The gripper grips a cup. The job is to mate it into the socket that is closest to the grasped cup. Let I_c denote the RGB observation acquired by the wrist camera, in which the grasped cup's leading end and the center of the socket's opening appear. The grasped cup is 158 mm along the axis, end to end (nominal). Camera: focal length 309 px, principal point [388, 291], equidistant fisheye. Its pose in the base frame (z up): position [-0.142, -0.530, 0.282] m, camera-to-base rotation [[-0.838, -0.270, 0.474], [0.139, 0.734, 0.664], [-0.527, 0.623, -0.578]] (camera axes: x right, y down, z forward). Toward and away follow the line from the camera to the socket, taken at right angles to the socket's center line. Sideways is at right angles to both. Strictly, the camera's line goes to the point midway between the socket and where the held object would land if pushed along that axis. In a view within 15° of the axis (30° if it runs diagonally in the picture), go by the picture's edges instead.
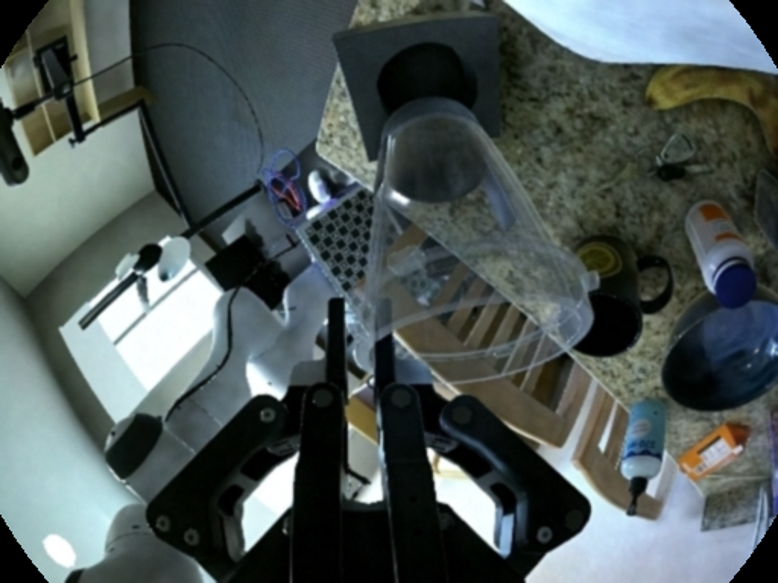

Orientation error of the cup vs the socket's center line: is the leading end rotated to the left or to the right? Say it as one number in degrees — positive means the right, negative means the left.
6.1
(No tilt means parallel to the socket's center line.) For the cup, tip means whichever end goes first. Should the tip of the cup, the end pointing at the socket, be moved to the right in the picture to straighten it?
No
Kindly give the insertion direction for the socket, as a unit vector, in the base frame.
[0.59, -0.24, -0.77]
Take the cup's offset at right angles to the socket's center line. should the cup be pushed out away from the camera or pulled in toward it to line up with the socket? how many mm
pulled in toward the camera, 24 mm
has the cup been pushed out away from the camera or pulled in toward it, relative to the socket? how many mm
pushed out away from the camera, 24 mm
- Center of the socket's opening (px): [429, 89]
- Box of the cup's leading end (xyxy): [382, 95, 479, 177]
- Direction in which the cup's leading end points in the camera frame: [-0.03, -0.86, 0.52]
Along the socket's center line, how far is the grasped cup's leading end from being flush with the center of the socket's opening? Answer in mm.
Can't tell exactly from this far: about 22 to 48 mm. A closer look would settle it.
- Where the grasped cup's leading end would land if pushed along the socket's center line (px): [422, 123]
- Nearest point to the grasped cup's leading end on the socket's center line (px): [439, 102]
